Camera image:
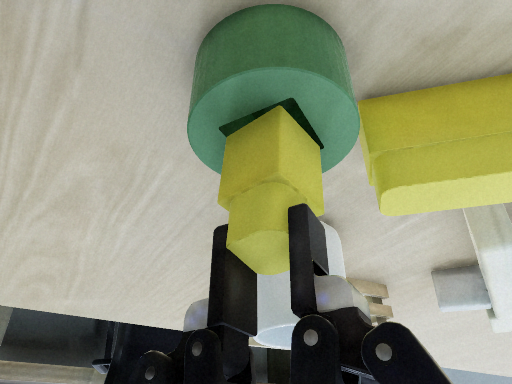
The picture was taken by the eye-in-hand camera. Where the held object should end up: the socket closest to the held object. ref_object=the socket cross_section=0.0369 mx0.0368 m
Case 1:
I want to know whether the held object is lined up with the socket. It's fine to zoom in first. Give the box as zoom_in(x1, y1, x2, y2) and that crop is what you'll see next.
zoom_in(120, 50, 420, 350)
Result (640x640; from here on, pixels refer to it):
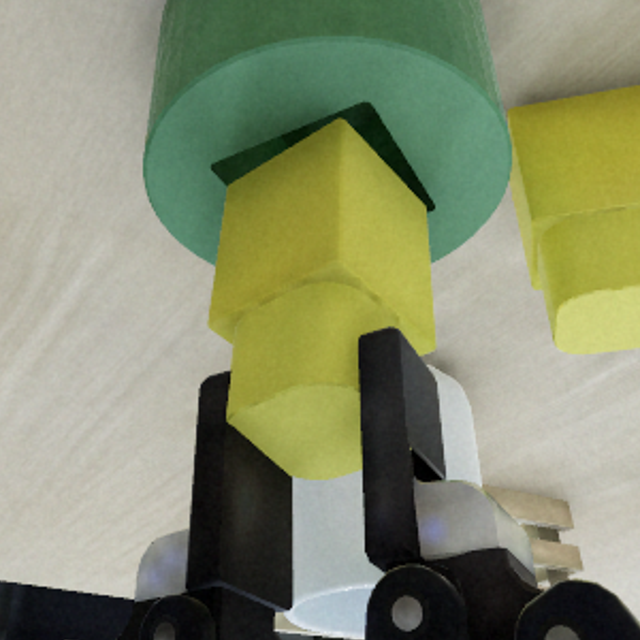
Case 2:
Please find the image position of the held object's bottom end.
(327, 197)
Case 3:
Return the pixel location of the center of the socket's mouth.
(326, 188)
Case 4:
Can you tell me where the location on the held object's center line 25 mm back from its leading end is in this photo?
(324, 285)
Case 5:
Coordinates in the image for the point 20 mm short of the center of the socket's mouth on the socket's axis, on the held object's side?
(329, 262)
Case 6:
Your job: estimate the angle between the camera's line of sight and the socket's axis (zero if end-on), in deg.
48
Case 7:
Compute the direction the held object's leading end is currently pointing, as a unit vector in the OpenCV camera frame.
[0.05, -0.77, 0.63]
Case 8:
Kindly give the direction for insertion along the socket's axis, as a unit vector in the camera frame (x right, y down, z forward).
[-0.01, -0.83, 0.55]
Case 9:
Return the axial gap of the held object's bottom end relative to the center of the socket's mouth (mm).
2
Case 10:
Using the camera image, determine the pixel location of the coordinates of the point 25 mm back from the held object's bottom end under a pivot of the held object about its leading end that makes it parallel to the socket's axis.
(331, 293)
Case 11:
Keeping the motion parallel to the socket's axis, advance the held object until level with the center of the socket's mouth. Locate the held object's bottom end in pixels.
(326, 190)
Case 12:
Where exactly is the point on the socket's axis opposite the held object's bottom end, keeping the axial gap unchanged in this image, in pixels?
(326, 195)
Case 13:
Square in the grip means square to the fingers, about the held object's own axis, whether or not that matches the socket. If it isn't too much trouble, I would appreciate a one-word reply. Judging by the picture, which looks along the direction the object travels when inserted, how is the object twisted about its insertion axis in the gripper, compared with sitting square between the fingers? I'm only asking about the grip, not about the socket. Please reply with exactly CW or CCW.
CCW
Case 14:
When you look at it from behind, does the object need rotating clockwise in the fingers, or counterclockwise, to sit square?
clockwise
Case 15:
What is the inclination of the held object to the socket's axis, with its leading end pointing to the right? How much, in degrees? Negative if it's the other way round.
3
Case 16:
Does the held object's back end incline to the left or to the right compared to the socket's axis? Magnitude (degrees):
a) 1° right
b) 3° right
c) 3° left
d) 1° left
c
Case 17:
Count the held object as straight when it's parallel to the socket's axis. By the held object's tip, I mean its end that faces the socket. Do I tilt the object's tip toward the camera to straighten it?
Yes.
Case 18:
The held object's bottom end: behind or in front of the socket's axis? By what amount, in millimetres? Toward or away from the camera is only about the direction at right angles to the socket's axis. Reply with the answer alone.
1 mm behind
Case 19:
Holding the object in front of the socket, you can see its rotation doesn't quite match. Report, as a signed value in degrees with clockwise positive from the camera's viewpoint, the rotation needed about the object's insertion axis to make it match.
+11 degrees
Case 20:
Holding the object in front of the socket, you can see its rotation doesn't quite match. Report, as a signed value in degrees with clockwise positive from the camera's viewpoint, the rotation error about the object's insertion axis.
-11 degrees
